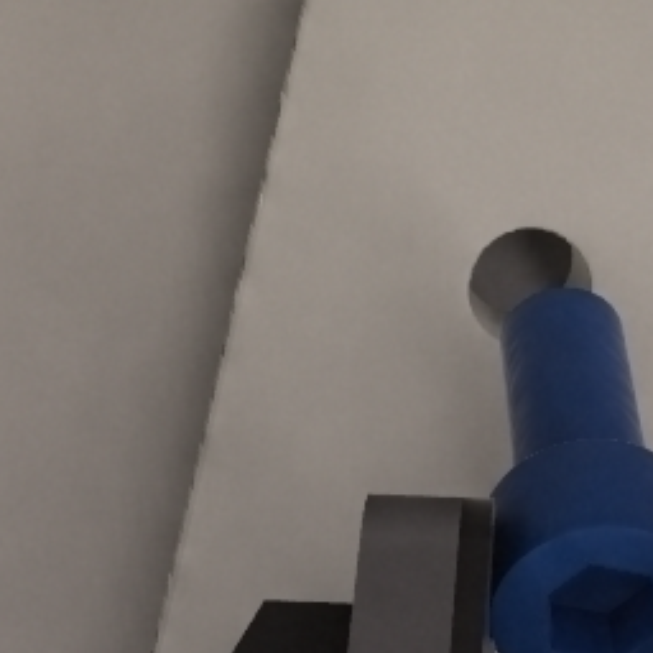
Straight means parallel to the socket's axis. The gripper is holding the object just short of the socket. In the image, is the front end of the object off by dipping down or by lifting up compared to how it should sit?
up
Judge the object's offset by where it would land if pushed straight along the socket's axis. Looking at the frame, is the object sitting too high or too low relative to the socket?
Too high
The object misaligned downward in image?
No
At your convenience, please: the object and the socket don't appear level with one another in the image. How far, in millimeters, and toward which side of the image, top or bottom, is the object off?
Toward the top, 1.7 mm
